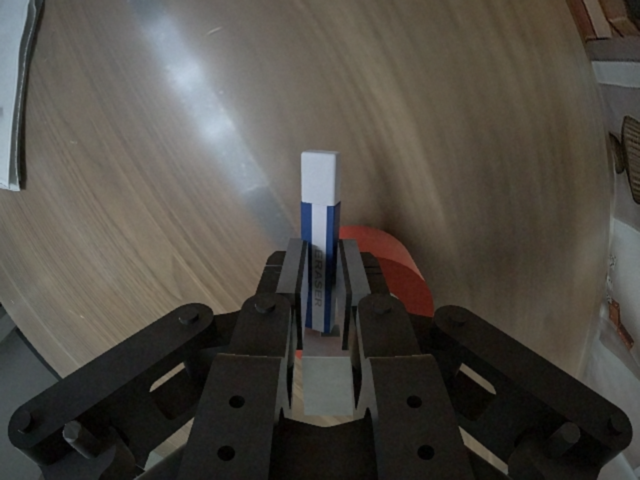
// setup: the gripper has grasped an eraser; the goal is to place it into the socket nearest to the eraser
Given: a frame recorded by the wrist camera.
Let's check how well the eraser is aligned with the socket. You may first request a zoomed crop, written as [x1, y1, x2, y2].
[230, 220, 380, 370]
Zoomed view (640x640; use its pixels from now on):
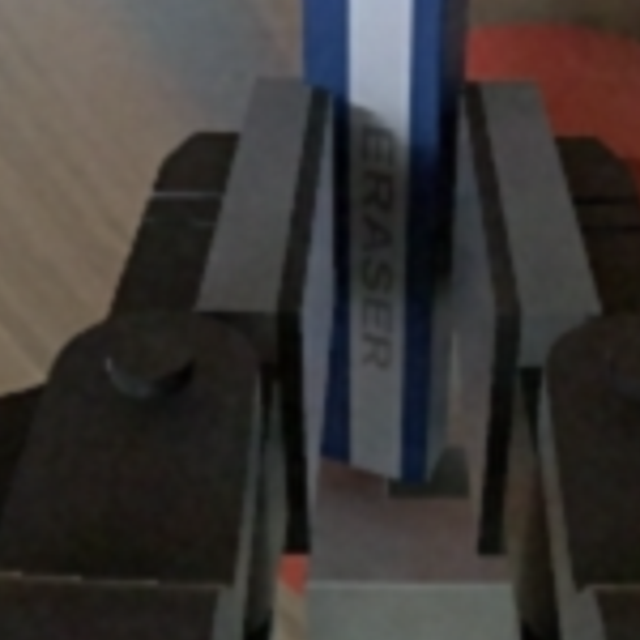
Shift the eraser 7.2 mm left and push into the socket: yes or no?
No. That move goes the wrong way. Tilt the eraser's back end 2° farther from the camera, pivoting on its leading end. Roll it 21° counterclockwise, as seen from its back end. Move the eraser 7.2 mm right. Then push it straight in.
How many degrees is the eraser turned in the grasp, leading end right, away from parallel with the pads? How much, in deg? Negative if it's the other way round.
0
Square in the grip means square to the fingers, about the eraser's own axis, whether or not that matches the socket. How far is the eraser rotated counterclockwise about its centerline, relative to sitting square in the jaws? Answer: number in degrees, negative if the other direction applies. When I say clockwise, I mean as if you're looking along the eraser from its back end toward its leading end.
-22
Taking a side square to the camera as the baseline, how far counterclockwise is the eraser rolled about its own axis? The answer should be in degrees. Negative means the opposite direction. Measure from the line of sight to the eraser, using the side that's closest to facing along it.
-22
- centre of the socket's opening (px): (448, 471)
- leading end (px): (380, 450)
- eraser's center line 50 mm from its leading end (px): (386, 8)
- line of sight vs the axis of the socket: 47°
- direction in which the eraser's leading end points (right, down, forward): [-0.01, 0.89, 0.45]
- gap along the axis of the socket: 2.6 mm
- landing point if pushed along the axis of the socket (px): (380, 468)
